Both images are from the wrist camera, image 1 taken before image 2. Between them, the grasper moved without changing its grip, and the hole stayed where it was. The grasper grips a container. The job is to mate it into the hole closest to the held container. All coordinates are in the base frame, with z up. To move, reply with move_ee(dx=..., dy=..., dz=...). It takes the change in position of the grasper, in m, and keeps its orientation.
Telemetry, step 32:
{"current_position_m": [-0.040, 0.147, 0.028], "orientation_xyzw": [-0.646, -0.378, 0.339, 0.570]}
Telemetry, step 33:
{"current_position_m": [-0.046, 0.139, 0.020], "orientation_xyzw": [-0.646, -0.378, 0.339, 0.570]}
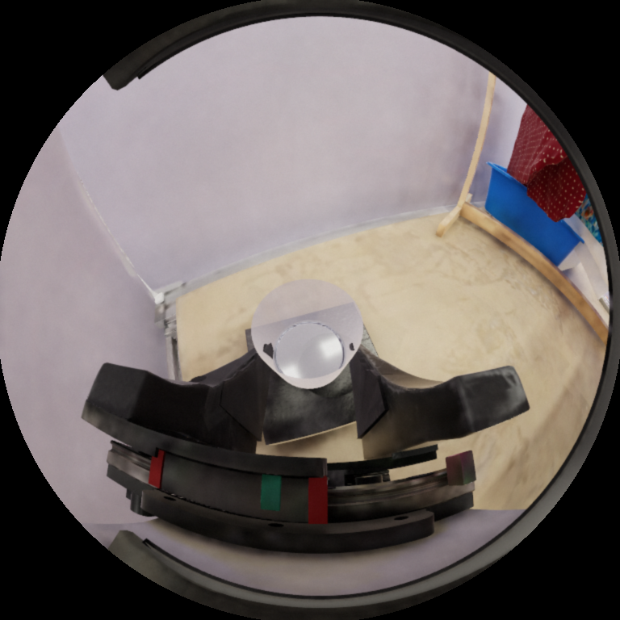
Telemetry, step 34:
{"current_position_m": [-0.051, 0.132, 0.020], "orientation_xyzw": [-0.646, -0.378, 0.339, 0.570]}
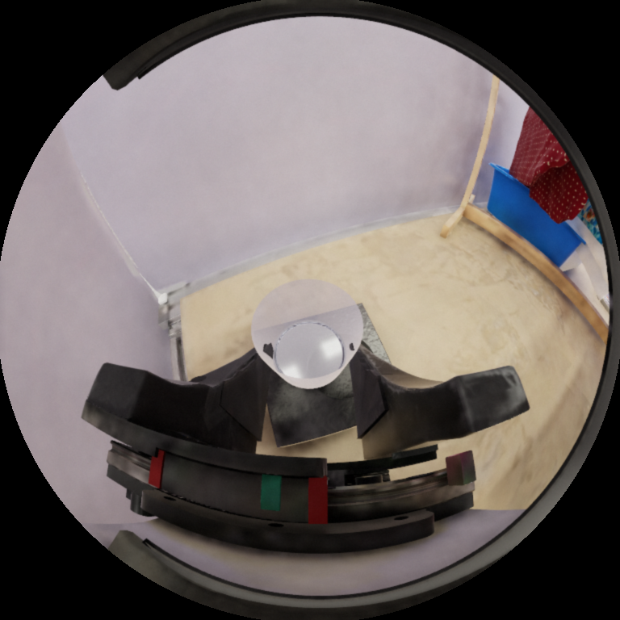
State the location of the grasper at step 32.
[-0.040, 0.147, 0.028]
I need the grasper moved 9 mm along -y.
move_ee(dx=0.000, dy=-0.009, dz=0.000)
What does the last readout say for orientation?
[-0.646, -0.378, 0.339, 0.570]
